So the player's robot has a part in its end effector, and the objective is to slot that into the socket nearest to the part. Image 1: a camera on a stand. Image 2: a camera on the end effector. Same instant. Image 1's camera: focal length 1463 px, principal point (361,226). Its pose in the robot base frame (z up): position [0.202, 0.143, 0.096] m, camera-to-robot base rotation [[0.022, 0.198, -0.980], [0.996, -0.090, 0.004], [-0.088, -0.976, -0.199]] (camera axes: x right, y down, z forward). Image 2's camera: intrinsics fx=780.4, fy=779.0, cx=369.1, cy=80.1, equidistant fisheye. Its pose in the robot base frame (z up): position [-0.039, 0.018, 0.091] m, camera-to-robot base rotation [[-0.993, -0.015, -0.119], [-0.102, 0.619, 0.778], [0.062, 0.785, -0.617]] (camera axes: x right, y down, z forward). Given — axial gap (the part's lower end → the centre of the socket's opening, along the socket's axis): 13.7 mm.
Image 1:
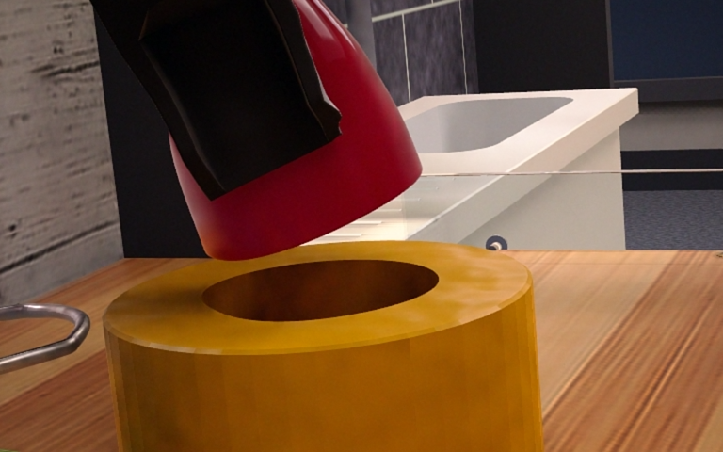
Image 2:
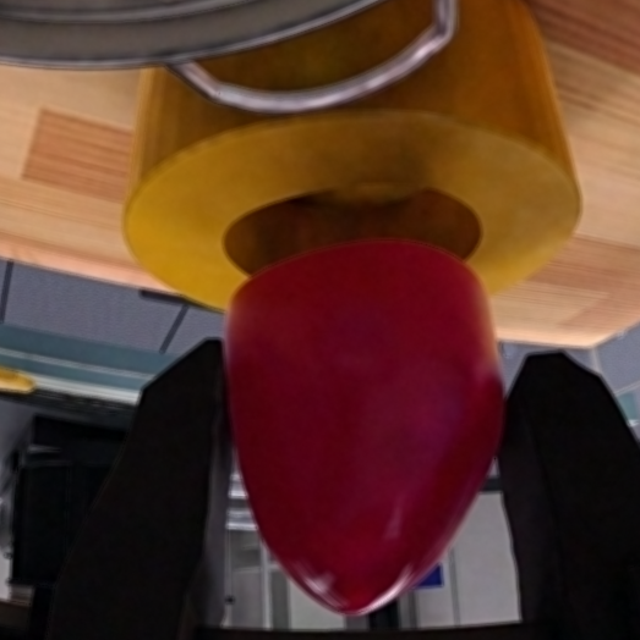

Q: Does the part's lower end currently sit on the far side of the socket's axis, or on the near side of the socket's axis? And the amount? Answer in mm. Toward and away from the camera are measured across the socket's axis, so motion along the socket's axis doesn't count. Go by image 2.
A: Far side, 0.3 mm
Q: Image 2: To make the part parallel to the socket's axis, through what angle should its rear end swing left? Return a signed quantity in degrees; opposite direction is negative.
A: 0
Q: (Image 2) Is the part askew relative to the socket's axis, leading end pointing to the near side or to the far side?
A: Far side
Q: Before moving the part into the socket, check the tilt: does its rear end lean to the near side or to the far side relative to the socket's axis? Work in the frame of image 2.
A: Near side
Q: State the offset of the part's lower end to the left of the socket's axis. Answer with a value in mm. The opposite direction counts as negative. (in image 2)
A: -0.2
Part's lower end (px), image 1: (311,212)
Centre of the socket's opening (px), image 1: (317,287)
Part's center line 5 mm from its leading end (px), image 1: (301,187)
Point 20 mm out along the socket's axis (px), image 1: (306,178)
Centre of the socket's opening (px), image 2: (354,247)
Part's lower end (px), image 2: (359,324)
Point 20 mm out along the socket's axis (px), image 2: (360,361)
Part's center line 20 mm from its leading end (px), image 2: (365,433)
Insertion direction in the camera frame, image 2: [-0.06, -0.78, 0.62]
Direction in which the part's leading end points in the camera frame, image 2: [-0.05, -0.57, 0.82]
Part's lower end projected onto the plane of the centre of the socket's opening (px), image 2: (355,248)
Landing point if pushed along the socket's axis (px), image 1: (318,287)
